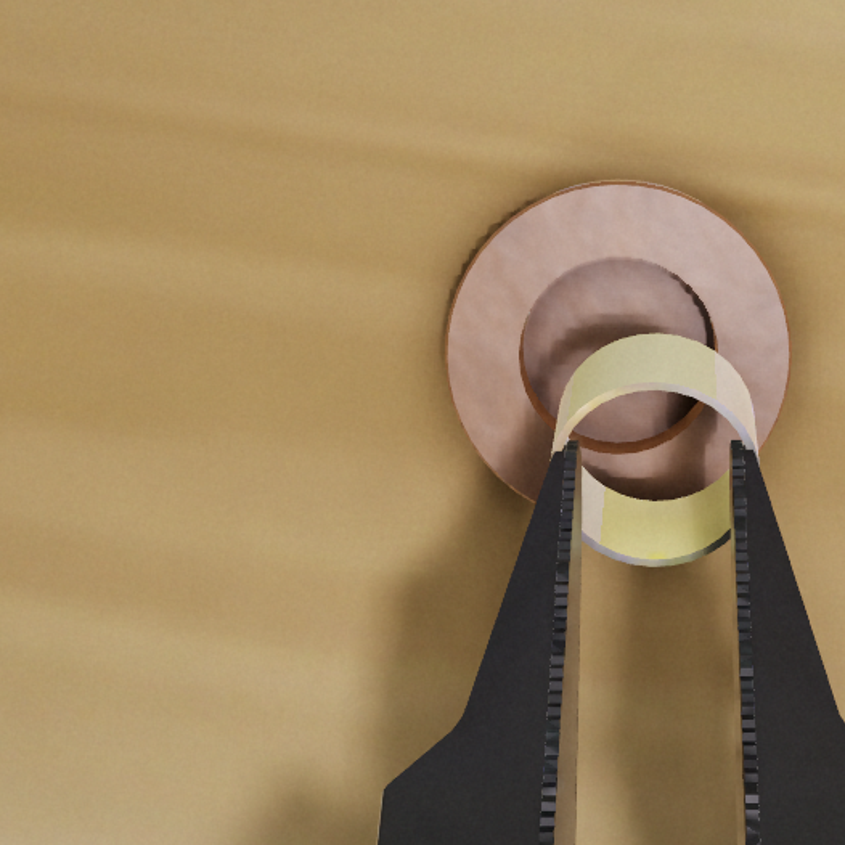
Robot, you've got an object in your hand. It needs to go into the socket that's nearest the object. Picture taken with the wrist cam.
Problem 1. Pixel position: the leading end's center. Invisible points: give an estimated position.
(656, 423)

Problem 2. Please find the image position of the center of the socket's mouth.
(618, 356)

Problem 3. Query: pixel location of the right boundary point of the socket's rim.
(718, 356)

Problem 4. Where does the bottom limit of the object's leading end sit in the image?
(656, 507)

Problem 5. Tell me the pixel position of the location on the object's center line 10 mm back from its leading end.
(654, 472)

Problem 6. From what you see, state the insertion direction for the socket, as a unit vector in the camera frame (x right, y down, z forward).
[-0.02, -0.11, 0.99]

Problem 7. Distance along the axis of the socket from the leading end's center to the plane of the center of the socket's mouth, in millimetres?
Can't tell exactly from nearly end-on: roughly 6 to 23 mm. A look from the side would help.

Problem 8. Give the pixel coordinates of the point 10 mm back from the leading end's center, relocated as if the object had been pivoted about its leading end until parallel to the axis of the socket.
(658, 443)

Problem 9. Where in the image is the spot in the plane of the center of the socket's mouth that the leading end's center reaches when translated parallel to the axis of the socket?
(653, 394)

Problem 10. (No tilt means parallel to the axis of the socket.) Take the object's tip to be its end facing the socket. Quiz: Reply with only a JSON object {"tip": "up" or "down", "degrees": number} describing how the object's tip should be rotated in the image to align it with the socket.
{"tip": "down", "degrees": 16.6}

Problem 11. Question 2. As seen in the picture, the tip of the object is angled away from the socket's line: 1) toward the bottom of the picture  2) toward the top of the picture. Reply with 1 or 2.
2

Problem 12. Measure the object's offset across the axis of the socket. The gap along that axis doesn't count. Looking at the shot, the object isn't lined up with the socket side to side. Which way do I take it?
Left

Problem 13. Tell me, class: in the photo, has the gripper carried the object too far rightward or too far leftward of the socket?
It has carried it too far rightward.

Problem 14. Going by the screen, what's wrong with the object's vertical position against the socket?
It's low

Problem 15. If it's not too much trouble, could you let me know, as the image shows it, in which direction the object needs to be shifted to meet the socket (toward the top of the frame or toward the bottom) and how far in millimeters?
Toward the top of the frame, 4 mm

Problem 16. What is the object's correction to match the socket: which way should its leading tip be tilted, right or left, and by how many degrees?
Left, 2.0 degrees

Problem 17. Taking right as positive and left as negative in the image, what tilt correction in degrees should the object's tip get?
-2.0°
